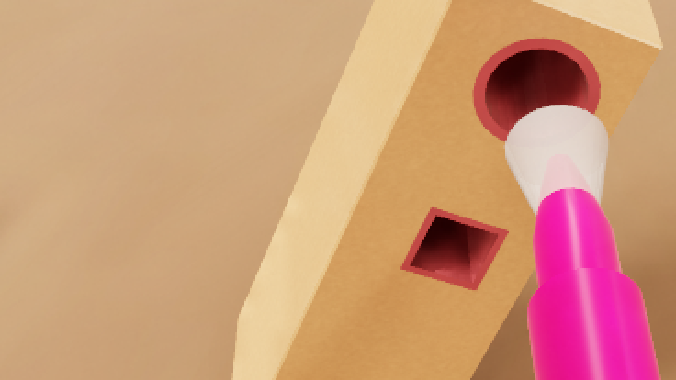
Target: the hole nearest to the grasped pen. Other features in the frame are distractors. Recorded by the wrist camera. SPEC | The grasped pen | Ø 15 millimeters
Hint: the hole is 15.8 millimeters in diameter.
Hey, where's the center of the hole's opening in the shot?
(536, 94)
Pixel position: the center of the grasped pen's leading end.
(555, 138)
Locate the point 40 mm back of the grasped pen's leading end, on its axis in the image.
(590, 338)
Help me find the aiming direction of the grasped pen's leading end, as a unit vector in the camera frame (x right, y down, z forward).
[-0.12, -0.72, 0.69]
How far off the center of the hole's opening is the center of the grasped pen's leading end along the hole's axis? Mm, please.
13.7 mm
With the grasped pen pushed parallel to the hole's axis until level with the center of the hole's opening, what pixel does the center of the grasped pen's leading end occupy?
(545, 87)
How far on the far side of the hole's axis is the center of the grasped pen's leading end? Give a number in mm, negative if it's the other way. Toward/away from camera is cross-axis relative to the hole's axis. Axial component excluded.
-0.9
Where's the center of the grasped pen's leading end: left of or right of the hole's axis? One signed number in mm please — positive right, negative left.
1.5
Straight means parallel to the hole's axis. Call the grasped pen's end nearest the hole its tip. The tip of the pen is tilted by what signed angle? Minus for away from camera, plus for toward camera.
+4.2°
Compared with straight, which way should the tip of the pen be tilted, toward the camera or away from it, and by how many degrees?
Away from the camera, 4.2°
